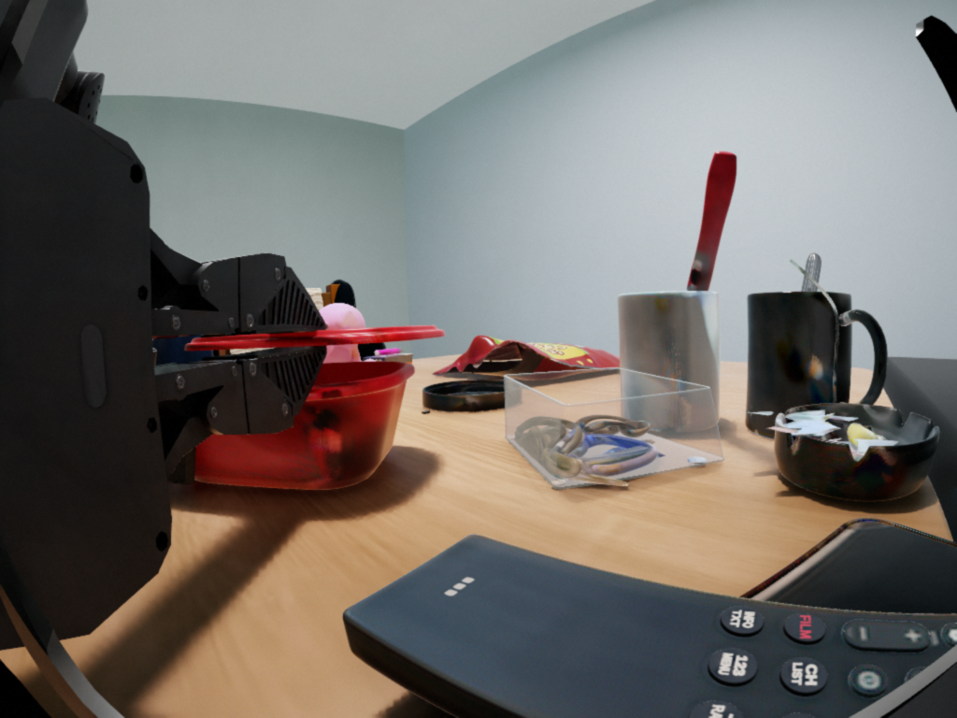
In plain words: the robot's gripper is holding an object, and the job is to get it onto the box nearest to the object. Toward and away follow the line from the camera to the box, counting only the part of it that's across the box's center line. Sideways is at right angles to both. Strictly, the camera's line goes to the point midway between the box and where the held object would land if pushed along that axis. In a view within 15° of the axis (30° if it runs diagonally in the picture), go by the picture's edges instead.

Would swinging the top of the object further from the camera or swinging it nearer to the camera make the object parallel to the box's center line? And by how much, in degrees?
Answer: 0°

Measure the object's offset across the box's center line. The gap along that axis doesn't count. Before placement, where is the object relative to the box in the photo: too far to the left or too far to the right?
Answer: It's too far to the right.

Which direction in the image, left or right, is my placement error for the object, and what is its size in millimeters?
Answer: Right, 23.1 mm

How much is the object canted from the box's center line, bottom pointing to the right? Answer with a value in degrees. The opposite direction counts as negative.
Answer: -1

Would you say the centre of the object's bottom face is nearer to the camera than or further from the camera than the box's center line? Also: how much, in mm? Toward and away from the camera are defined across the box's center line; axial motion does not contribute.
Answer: Can't tell exactly from this view: probably between 7.0 mm nearer and 17.0 mm further. A closer look or another angle would help.
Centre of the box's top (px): (275,373)
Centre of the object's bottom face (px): (311,342)
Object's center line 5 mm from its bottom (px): (310,334)
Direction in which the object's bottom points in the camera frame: [0.03, 1.00, 0.08]
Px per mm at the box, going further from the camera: 0.2
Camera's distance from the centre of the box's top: 26.8 cm
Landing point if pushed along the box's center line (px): (313,370)
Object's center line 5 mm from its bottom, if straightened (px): (310,334)
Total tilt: 1°
